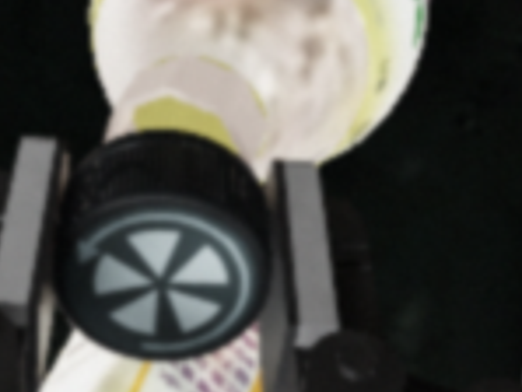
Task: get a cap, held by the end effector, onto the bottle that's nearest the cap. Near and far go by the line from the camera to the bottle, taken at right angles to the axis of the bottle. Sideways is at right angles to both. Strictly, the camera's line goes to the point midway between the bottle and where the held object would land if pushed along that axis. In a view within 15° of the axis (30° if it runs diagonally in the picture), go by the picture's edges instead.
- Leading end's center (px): (164, 216)
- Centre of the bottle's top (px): (175, 158)
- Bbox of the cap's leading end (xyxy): [59, 127, 268, 298]
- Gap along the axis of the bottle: 16.5 mm
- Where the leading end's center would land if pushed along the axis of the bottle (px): (194, 162)
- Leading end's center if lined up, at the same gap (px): (144, 212)
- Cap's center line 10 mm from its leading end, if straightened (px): (144, 253)
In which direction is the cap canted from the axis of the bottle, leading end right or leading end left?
Left
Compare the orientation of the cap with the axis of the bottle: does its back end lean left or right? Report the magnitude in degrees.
15° right
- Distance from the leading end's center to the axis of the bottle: 3.2 mm
